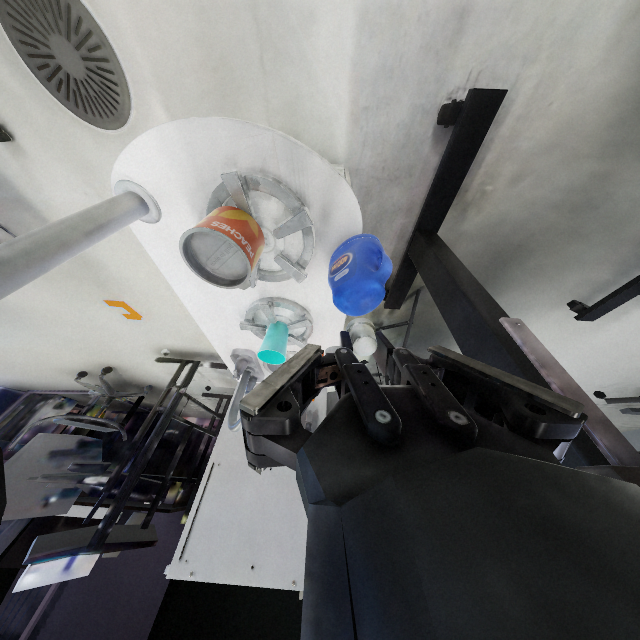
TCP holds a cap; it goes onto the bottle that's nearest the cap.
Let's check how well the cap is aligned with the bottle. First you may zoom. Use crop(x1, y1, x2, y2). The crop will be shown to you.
crop(290, 290, 390, 390)
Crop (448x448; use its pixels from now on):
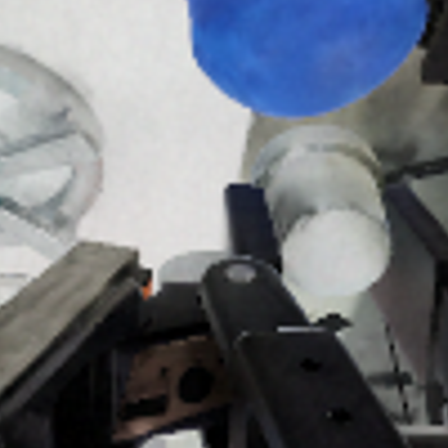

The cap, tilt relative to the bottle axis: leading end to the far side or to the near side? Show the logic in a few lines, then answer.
If it were straight, the cap would be seen about 52° from end-on
It's seen about 32° from end-on
Its rear end leans 52 - 32 = 20° to the near side, so its leading end points to the far side
=> far side

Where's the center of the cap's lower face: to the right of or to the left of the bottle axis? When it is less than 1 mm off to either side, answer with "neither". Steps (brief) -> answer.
Leading end at (313, 180), bottle at (321, 87)
Gap along the axis ≈ 25.1 mm
Pushed straight on, it lands at (304, 89)
Its miss has a component of 17.4 px left
Scale that way ≈ 4.72 px/mm
Offset = 17.4 / 4.72 = 3.7 mm
=> left

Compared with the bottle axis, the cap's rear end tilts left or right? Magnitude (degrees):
right, 6 degrees

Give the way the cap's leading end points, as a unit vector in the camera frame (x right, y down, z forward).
[0.03, -0.46, 0.89]

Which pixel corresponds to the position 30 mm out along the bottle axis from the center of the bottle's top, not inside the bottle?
(335, 197)

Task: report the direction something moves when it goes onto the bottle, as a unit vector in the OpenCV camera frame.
[0.06, -0.75, 0.66]

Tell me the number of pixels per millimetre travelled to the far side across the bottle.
3.2

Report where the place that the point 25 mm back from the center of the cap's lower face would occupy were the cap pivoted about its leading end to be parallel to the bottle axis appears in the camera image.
(325, 290)
